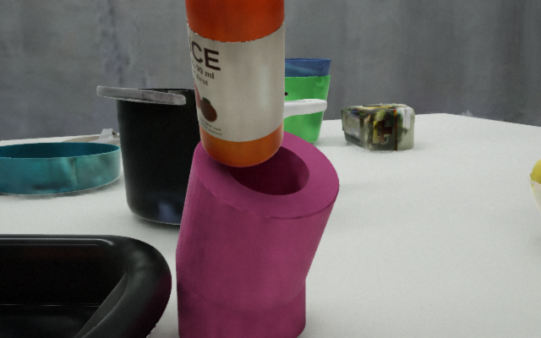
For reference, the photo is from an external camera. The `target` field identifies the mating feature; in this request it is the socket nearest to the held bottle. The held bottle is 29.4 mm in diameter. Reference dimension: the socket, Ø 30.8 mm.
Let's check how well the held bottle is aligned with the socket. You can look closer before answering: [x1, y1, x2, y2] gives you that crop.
[40, 0, 360, 320]
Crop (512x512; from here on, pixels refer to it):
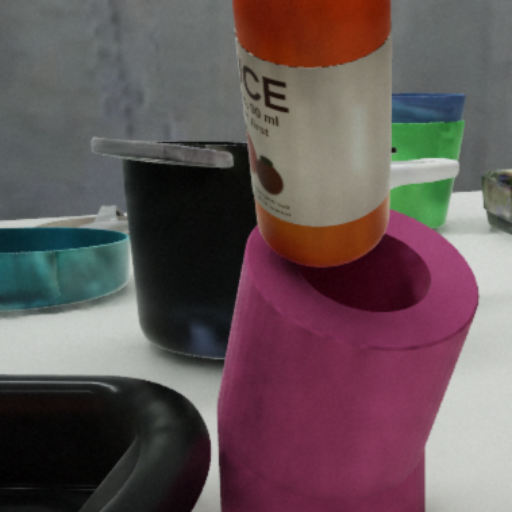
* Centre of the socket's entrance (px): (364, 266)
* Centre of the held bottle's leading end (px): (324, 233)
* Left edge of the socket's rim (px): (297, 249)
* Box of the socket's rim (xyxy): [296, 226, 431, 312]
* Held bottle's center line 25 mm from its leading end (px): (319, 142)
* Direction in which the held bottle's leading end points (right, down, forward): [0.01, 0.73, 0.69]
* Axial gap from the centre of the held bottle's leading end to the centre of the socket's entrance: 4 mm
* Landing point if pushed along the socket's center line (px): (321, 247)
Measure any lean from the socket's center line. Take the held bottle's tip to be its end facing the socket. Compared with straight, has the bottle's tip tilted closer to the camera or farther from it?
Farther from the camera.
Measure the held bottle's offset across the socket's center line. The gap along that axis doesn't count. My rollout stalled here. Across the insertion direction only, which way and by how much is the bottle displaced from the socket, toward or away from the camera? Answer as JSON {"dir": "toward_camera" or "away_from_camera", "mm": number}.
{"dir": "away_from_camera", "mm": 3}
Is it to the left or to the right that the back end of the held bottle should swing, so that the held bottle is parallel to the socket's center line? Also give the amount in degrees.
12 degrees right
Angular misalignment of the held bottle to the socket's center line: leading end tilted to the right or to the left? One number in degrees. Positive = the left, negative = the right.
-12
